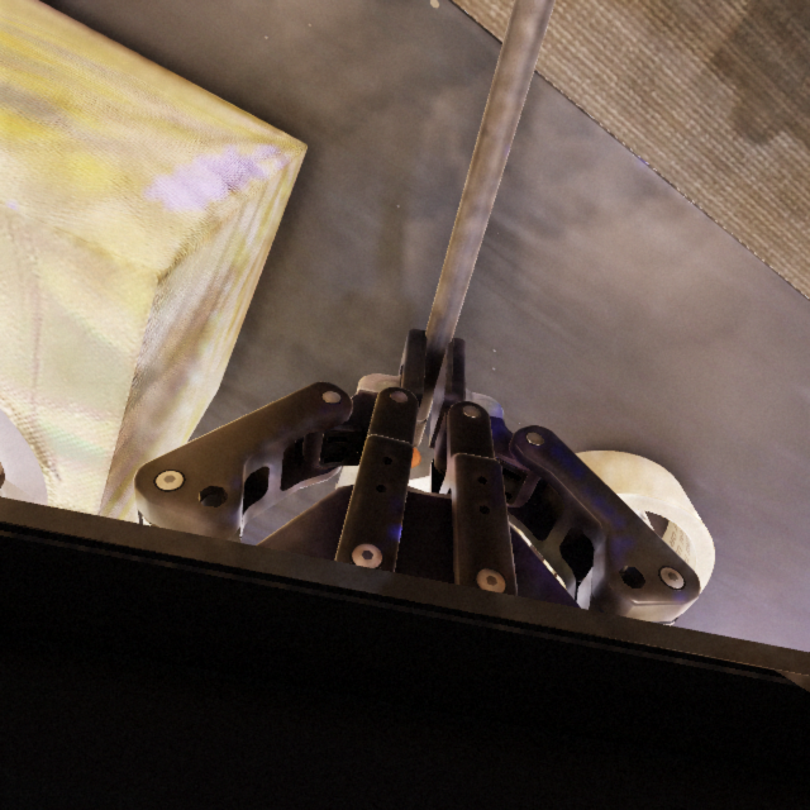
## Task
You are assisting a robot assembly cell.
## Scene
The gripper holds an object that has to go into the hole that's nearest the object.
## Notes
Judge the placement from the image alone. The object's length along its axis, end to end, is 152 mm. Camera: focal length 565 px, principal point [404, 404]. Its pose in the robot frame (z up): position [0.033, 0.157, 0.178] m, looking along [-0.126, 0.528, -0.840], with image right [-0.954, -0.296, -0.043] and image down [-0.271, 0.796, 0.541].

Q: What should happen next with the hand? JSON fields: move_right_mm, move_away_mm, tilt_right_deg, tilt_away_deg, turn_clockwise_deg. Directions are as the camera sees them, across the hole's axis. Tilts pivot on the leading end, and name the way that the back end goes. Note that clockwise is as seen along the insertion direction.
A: {"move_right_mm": 0.4, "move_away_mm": -4.8, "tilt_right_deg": 6, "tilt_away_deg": -3, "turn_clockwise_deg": 0}
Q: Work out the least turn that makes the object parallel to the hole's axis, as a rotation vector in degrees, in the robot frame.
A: [-4, -1, -5]
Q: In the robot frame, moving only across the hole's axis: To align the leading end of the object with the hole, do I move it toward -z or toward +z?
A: +z
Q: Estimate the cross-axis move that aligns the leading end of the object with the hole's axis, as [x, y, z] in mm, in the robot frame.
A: [0.7, 1.0, 4.7]
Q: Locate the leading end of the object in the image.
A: [408, 441]
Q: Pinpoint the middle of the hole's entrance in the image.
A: [403, 454]
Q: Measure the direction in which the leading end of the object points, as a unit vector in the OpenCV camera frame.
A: [-0.20, 0.74, 0.64]
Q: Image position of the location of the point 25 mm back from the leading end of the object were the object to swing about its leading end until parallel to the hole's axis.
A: [428, 398]
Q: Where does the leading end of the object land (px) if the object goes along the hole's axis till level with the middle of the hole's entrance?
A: [406, 445]
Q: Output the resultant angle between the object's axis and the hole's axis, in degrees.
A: 7
